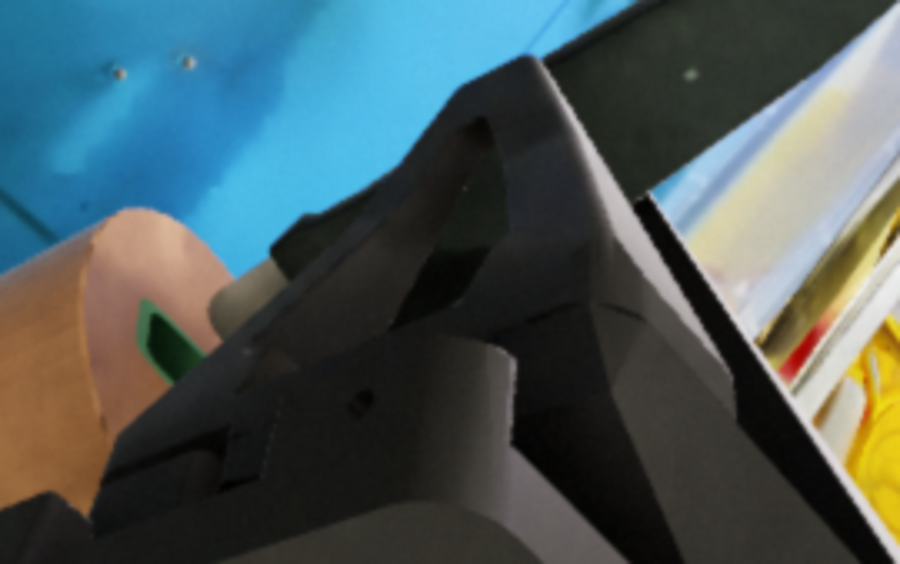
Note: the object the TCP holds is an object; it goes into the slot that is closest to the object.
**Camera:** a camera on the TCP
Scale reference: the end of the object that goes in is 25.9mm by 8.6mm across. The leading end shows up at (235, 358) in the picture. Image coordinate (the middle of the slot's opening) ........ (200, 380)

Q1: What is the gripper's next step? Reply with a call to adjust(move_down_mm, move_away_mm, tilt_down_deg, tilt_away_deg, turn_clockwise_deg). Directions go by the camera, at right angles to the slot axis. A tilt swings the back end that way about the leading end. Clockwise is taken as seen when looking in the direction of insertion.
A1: adjust(0.7, -7.6, 6, 0, -22)

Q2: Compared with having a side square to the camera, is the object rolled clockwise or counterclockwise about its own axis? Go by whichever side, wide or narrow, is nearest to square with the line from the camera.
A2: Counterclockwise

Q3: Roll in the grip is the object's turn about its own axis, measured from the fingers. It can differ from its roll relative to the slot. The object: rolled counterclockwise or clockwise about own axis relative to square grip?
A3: Clockwise
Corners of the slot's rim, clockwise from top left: (152, 305), (249, 403), (247, 453), (145, 354)
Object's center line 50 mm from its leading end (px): (486, 195)
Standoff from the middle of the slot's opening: 3.1 mm
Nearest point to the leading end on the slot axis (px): (216, 372)
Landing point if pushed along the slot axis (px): (219, 366)
